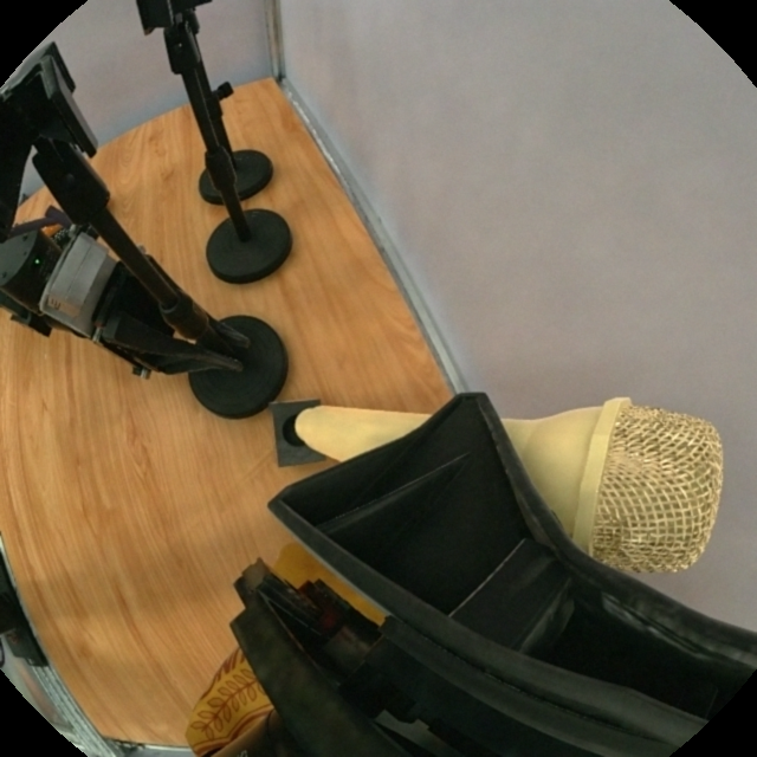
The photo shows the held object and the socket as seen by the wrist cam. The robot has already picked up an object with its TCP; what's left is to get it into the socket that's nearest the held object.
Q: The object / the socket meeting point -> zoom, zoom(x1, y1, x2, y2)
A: zoom(260, 350, 380, 470)
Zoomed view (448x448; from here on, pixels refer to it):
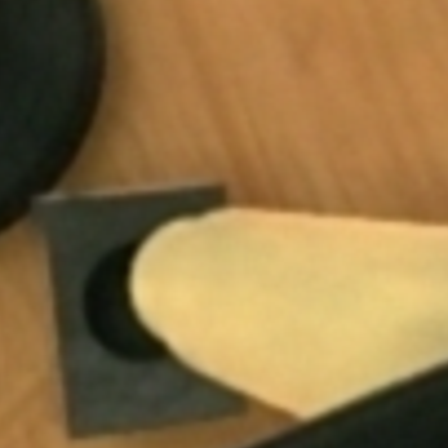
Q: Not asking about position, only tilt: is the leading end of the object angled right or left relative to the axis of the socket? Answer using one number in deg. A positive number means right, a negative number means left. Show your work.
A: Leading end at (188, 281)
50 mm back along its center line: (309, 313)
If it were straight, that would be at (259, 314)
The difference has a component of 51.6 px right
At about 5.89 px/mm, that's 51.6 / 5.89 = 8.8 mm
Its tail end leans asin(8.8 / 50) = 10° that way, so its leading end points left
Answer: -10
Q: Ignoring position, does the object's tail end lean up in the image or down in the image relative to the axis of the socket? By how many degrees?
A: 0°
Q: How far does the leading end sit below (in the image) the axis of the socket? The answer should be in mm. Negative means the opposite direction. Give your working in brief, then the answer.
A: Leading end at (188, 281), socket at (143, 302)
Gap along the axis ≈ 32.3 mm
Pushed straight in, it lands at (156, 266)
Its miss has a component of 35.5 px up in the image
Scale that way ≈ 4.44 px/mm
Offset = 35.5 / 4.44 = 8.0 mm
Answer: -8.0
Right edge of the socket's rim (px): (202, 300)
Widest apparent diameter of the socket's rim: 122 px
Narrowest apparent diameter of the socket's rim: 119 px
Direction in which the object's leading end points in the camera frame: [-0.57, 0.02, 0.82]
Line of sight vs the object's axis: 24°
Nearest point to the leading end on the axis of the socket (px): (174, 322)
